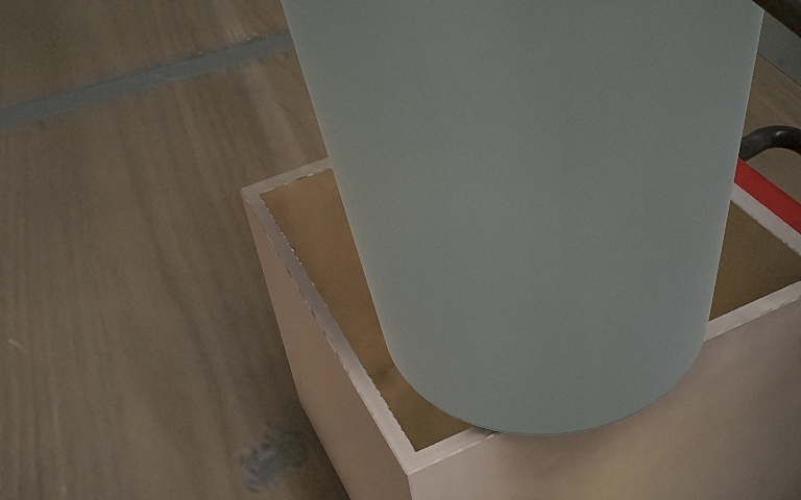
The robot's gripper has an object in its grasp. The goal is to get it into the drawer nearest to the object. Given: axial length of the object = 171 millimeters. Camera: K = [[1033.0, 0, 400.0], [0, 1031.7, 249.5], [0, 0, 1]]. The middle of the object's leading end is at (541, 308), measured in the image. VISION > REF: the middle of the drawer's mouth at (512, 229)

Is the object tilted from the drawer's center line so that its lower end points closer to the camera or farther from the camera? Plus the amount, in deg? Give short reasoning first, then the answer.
If it were straight, the object would be seen about 46° from end-on
It's seen about 43° from end-on
Its top leans 46 - 43 = 3° closer to the camera, so its lower end points farther from the camera
=> Farther, 3°

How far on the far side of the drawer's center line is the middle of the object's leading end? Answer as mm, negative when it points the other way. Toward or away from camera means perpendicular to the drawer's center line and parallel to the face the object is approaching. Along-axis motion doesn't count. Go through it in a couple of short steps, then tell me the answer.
Lower end at (541, 308), drawer at (512, 229)
Gap along the axis ≈ 3.9 mm
Pushed straight in, it lands at (542, 320)
Its miss has a component of 92.2 px closer to the camera
Scale that way ≈ 2.78 px/mm
Offset = 92.2 / 2.78 = 33.2 mm
=> -33.2

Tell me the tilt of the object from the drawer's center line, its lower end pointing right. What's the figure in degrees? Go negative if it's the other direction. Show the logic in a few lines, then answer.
Lower end at (541, 308)
50 mm back along its center line: (530, 132)
If it were straight, that would be at (533, 123)
The difference has a component of 3.8 px left
At about 5.21 px/mm, that's 3.8 / 5.21 = 0.7 mm
Its top leans asin(0.7 / 50) = 1° that way, so its lower end points right
=> 1
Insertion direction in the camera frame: [0.12, 0.76, 0.64]
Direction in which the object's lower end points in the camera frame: [0.14, 0.72, 0.68]
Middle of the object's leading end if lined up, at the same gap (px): (512, 217)
